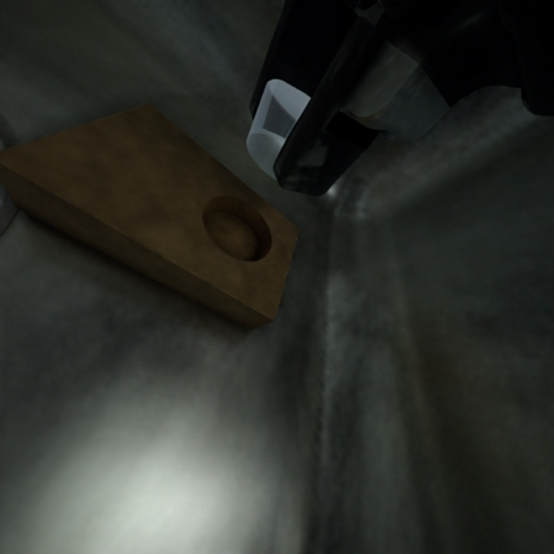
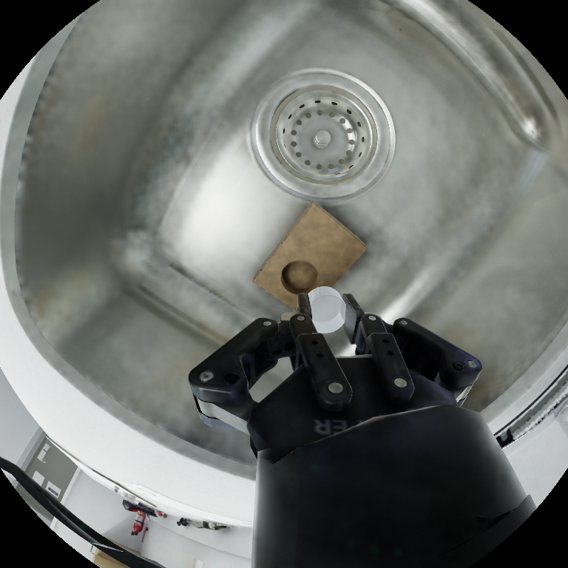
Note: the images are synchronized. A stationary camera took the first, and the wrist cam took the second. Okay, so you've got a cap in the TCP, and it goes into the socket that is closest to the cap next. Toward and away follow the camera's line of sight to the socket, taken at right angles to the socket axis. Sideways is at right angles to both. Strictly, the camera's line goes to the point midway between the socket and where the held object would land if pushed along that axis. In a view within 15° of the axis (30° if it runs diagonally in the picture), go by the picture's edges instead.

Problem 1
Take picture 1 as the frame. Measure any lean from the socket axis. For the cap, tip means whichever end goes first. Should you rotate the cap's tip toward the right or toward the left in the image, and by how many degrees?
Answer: Toward the left, 8°
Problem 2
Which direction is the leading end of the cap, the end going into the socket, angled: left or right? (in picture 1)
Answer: right
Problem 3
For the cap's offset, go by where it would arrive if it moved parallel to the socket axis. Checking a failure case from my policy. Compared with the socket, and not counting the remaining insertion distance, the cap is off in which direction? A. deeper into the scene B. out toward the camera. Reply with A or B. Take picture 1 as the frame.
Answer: A
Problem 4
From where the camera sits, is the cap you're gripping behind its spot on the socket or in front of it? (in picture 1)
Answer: Behind
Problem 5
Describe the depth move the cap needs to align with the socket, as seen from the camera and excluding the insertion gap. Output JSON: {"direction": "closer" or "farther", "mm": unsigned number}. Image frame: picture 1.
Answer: {"direction": "closer", "mm": 21.4}
